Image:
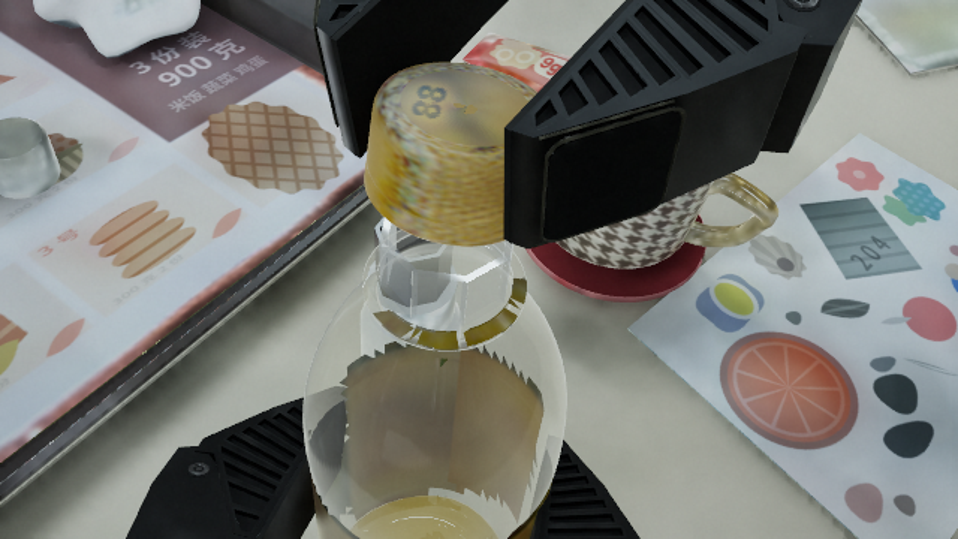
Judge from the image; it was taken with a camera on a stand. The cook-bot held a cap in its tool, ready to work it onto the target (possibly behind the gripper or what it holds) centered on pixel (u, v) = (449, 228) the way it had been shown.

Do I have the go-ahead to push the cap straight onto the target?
No. Swing the cap's back end 4.3 degrees left and 7.9 degrees towards the camera, pivoting on its bottom. Then guide it straight on.
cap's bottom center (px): (453, 188)
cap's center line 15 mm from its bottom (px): (466, 115)
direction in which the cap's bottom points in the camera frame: [-0.16, 0.73, 0.66]
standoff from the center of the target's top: 9.7 mm
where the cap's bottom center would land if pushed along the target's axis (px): (450, 226)
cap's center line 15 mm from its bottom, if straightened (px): (458, 122)
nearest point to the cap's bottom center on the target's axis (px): (452, 190)
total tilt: 9.0 degrees
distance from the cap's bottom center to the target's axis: 0.4 mm
